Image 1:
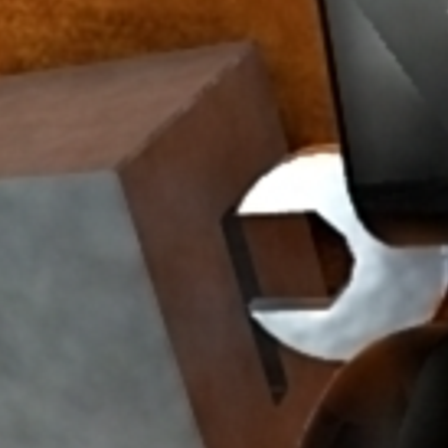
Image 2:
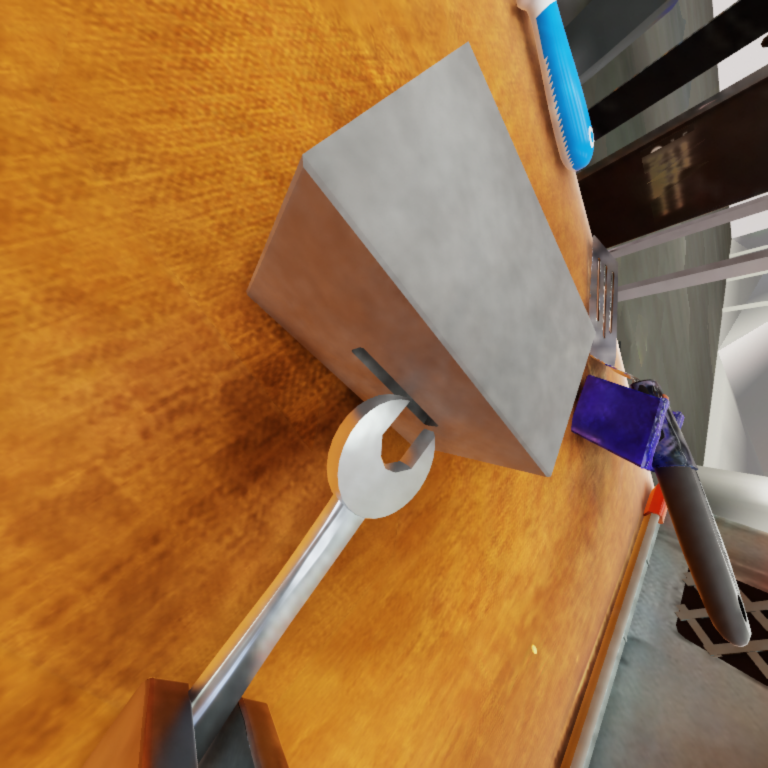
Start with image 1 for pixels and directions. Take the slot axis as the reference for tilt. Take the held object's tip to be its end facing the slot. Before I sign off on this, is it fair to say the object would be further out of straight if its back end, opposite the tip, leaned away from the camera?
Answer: Yes

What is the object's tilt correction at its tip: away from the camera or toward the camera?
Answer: The tip needs 6° away from the camera.

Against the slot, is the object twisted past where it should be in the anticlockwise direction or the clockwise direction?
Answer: clockwise

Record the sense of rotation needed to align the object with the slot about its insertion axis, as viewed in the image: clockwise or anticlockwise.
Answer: anticlockwise

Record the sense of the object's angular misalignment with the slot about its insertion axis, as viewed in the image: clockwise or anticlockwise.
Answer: clockwise

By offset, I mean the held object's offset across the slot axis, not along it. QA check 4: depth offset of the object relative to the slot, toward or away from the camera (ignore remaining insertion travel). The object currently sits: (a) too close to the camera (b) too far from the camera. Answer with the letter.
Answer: a

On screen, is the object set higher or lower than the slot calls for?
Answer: higher

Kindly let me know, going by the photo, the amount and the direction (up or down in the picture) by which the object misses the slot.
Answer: Up, 6.1 mm

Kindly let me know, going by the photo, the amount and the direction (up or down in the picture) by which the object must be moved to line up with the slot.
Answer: Down, 6.1 mm
